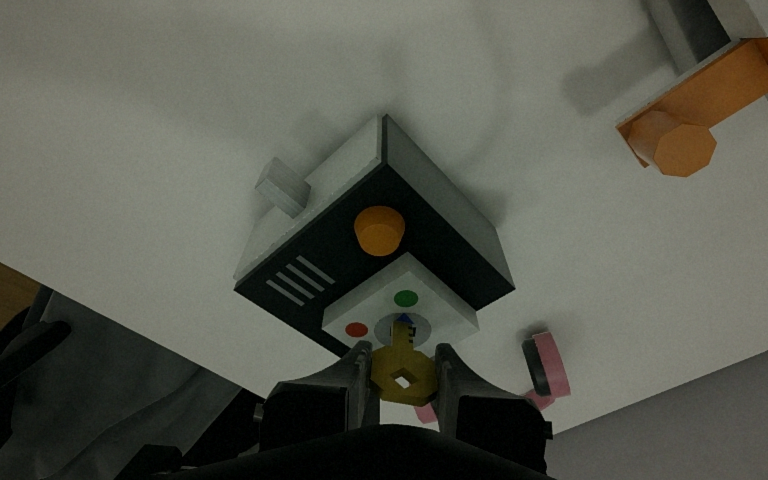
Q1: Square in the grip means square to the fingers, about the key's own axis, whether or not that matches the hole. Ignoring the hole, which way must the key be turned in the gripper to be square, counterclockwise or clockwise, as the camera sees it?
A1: It must be turned counterclockwise in the gripper.
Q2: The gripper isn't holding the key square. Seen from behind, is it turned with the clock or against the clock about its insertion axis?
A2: It's turned with the clock.
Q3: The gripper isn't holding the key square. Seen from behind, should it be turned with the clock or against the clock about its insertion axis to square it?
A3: It should be turned against the clock.
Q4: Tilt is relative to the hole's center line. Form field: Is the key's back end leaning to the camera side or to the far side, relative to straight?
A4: The back end leans 16° to the camera side.
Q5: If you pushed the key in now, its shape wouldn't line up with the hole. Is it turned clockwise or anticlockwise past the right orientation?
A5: It's turned clockwise past it.
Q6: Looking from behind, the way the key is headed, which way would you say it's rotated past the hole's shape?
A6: Clockwise.
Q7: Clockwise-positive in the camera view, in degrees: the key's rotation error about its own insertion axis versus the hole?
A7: 9°
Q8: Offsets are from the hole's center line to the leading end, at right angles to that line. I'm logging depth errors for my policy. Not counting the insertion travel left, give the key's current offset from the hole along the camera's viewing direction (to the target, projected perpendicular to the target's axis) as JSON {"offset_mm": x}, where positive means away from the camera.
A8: {"offset_mm": -8.1}
